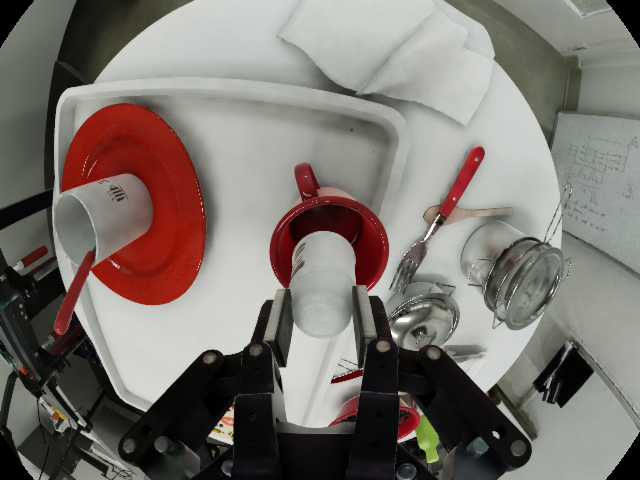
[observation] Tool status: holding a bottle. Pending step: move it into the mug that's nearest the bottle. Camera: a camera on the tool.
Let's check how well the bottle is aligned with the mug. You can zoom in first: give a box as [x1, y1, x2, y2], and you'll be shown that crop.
[200, 140, 390, 330]
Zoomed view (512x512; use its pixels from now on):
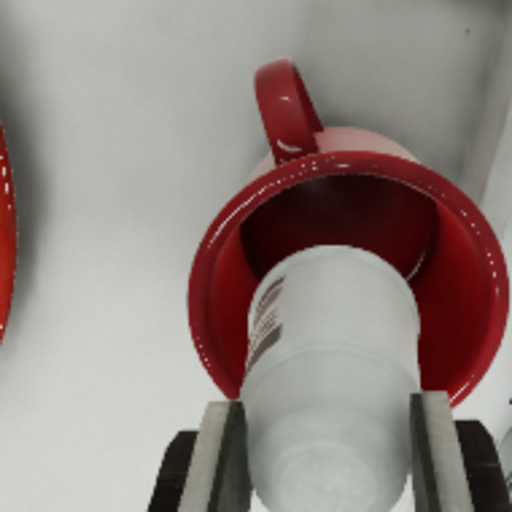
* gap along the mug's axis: 6.6 mm

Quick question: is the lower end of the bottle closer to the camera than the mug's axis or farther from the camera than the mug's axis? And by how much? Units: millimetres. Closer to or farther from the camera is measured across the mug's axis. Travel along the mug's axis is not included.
0.6 mm closer
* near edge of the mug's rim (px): [346, 172]
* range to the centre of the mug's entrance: 19.2 cm
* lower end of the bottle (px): [333, 325]
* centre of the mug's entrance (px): [351, 316]
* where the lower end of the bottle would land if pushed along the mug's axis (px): [333, 315]

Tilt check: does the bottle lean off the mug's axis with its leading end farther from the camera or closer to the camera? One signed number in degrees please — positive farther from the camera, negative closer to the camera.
2

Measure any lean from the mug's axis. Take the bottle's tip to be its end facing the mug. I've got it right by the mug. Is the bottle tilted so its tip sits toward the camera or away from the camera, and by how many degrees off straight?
Tip away from the camera, 2°
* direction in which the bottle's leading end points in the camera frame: [0.03, -0.34, 0.94]
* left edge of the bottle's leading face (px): [249, 327]
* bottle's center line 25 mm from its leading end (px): [332, 369]
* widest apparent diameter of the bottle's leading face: 169 px
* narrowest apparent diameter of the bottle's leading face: 153 px
